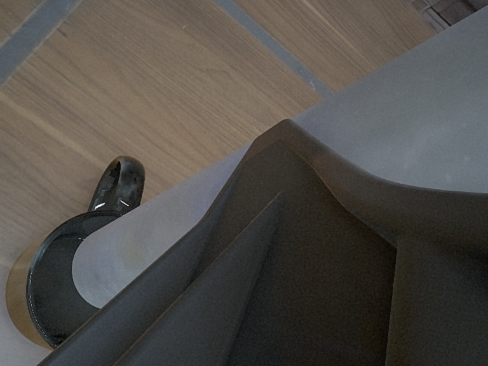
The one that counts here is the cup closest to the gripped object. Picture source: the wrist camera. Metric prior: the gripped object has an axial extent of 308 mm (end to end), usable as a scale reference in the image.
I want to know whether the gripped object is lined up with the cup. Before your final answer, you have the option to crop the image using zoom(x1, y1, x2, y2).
zoom(0, 76, 290, 366)
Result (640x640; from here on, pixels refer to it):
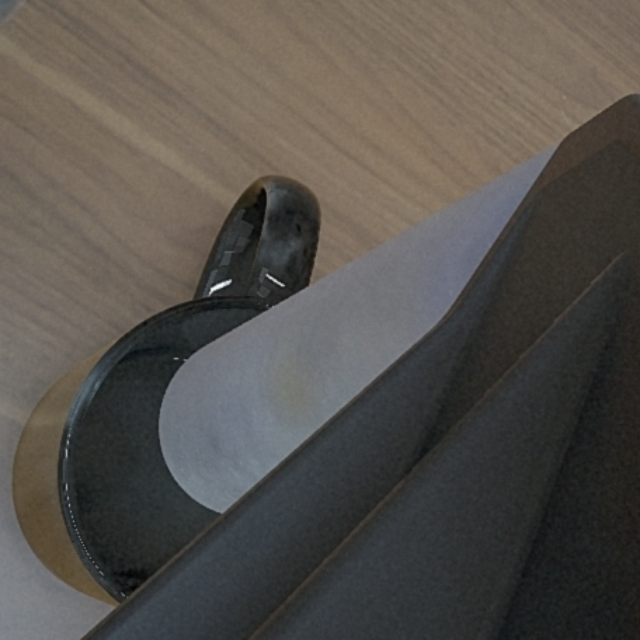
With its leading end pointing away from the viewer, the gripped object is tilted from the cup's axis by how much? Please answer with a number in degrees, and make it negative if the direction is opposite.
-1
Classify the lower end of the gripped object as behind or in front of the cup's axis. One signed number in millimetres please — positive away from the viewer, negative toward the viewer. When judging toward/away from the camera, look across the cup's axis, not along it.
-4.5
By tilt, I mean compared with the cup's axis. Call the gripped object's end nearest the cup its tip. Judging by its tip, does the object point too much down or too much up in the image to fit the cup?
down
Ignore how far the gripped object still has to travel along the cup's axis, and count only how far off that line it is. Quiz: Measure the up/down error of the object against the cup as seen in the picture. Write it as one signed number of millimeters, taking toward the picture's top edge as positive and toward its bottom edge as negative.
+8.3 mm
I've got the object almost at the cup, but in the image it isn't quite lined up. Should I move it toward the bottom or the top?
bottom
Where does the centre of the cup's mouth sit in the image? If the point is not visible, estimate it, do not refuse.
(241, 457)
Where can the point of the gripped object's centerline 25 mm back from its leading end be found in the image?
(286, 412)
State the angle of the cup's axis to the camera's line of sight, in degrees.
17 degrees
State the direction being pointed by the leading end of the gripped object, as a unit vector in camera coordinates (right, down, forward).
[-0.55, 0.25, 0.80]
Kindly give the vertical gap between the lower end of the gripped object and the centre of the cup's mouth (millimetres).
27.3 mm
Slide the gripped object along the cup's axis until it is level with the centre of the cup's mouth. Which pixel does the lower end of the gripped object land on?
(221, 430)
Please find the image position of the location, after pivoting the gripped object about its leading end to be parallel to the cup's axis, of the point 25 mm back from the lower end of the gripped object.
(285, 416)
